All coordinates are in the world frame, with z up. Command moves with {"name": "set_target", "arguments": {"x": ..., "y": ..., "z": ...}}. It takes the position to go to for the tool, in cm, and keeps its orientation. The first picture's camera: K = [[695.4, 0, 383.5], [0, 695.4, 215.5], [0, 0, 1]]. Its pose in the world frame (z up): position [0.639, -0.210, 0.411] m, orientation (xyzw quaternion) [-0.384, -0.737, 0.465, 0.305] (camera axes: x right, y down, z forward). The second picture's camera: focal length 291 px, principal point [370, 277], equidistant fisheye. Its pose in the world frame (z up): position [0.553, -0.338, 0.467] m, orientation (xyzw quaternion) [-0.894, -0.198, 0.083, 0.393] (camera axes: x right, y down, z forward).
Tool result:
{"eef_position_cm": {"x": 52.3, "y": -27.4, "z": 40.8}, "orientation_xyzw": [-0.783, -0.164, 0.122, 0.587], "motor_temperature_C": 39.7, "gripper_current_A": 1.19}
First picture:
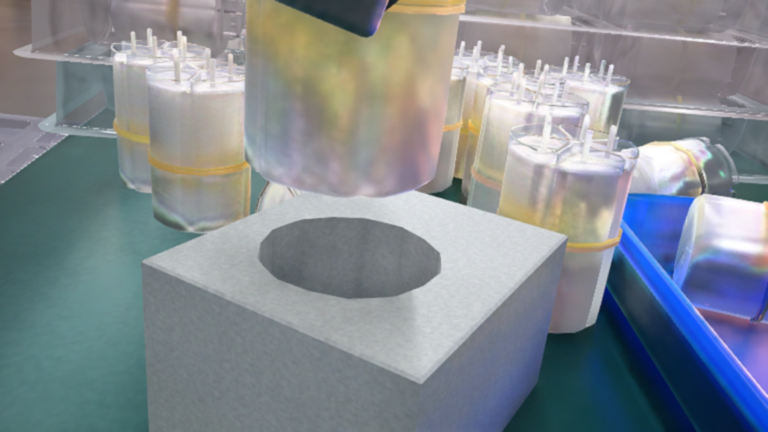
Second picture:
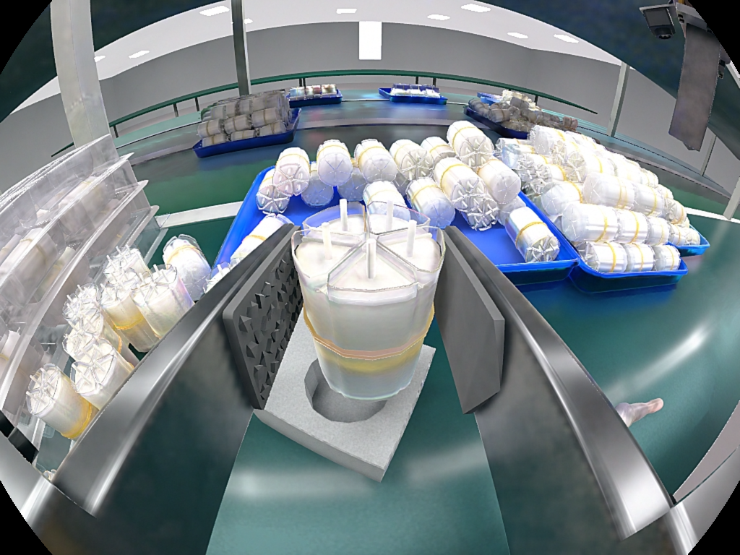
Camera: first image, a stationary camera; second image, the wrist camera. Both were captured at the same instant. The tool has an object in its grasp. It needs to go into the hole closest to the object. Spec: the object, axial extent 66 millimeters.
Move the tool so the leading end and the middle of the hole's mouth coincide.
{"name": "set_target", "arguments": {"x": 51.3, "y": -27.6, "z": 38.5}}
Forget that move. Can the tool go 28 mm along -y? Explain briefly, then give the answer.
Now at {"x": 52.3, "y": -27.4, "z": 40.8}
Move by {"x": 0.0, "y": -2.8, "z": 0.0}
x: 52.3 + 0.0 = 52.3
y: -27.4 - 2.8 = -30.2
z: 40.8 + 0.0 = 40.8
So: {"name": "set_target", "arguments": {"x": 52.3, "y": -30.2, "z": 40.8}}
